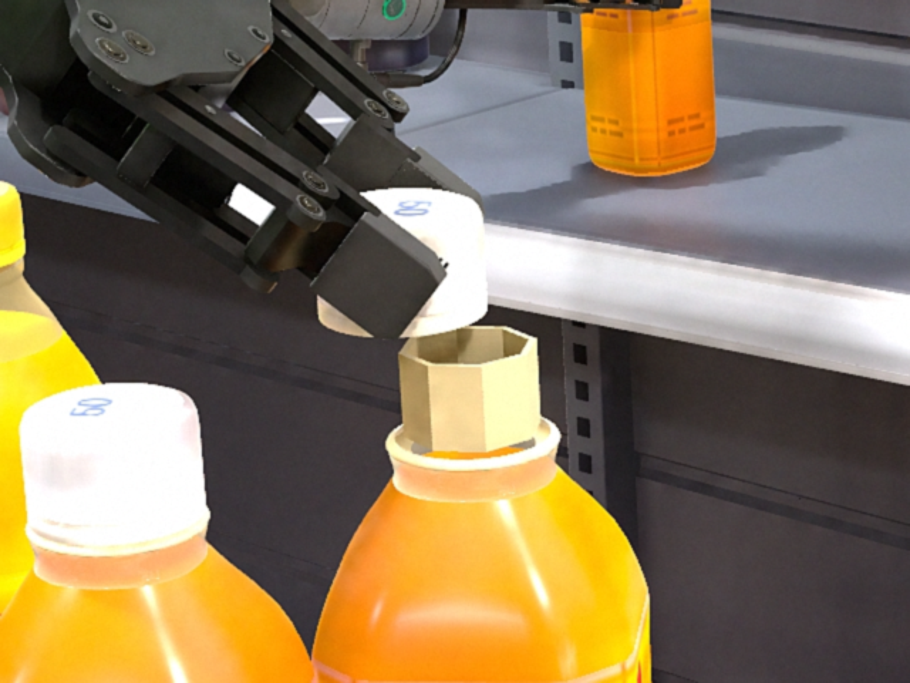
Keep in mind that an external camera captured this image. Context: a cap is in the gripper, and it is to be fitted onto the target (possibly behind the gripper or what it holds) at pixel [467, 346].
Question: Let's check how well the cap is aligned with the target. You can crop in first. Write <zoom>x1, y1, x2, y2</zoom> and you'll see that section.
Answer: <zoom>260, 100, 660, 500</zoom>
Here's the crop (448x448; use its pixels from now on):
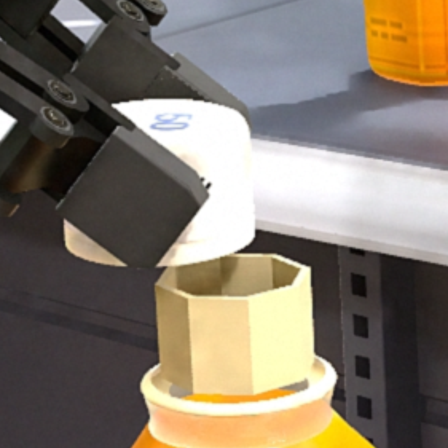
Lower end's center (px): (160, 238)
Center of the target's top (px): (232, 276)
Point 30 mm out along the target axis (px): (223, 104)
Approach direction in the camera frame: [0.05, 0.95, 0.30]

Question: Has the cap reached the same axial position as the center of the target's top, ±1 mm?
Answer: No
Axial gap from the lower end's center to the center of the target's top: 5.6 mm
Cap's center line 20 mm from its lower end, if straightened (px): (153, 125)
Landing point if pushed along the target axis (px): (162, 269)

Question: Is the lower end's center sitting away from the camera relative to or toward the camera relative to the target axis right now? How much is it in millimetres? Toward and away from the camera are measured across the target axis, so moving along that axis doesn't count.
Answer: Away, 5.9 mm

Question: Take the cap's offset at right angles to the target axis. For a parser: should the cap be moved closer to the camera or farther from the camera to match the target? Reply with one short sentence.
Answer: It should be moved closer to the camera.
